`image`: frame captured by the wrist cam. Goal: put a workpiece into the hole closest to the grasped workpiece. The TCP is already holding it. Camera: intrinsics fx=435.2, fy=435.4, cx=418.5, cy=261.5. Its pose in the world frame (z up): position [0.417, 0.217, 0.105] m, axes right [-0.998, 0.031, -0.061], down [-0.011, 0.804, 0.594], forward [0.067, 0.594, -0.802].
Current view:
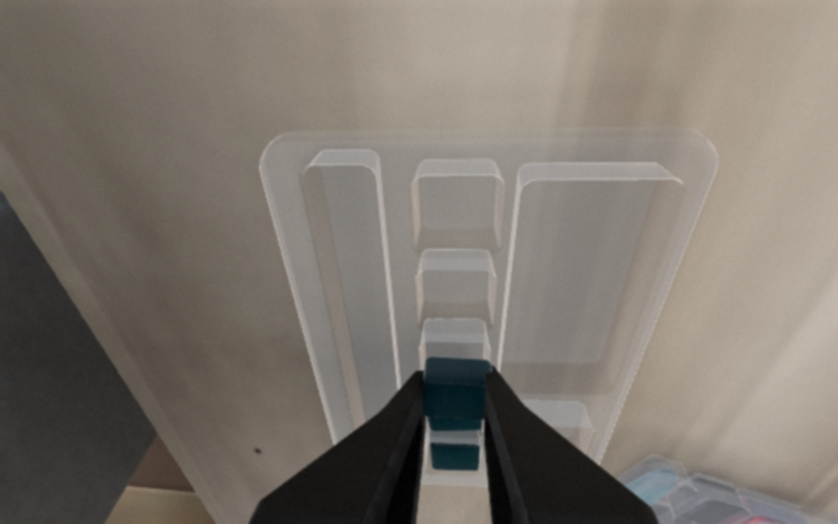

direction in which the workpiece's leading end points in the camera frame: [0.06, -0.63, 0.78]

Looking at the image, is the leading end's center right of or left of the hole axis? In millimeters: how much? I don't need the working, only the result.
right, 0.5 mm
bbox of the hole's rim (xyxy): [418, 342, 492, 392]

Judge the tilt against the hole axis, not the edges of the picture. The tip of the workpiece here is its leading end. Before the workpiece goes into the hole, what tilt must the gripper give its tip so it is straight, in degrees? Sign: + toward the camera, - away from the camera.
-2°
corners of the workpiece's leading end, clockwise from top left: x=425, y=353, x=491, y=357, x=483, y=395, x=423, y=391
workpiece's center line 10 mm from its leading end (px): x=456, y=402

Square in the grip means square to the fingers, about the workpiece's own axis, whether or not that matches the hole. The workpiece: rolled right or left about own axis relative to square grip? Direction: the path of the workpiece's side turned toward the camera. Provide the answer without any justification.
right
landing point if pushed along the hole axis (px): x=455, y=372

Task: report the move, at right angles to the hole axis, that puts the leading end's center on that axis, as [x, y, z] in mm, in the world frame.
[0.5, -2.0, 0.0]
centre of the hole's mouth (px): x=454, y=368

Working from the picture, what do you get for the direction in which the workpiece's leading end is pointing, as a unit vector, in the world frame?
[0.00, -0.04, -1.00]

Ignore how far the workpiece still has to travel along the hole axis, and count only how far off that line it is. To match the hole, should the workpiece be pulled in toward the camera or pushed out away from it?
Pulled in

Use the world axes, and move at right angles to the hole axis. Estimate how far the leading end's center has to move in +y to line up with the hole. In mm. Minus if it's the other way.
-2.0

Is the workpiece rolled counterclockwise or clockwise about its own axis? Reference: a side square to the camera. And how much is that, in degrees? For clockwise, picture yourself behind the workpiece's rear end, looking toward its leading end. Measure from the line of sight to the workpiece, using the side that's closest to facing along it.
clockwise, 5 degrees
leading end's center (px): x=455, y=375

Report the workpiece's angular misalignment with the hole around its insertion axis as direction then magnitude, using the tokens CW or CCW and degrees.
CW 4

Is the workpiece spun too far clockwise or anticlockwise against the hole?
clockwise
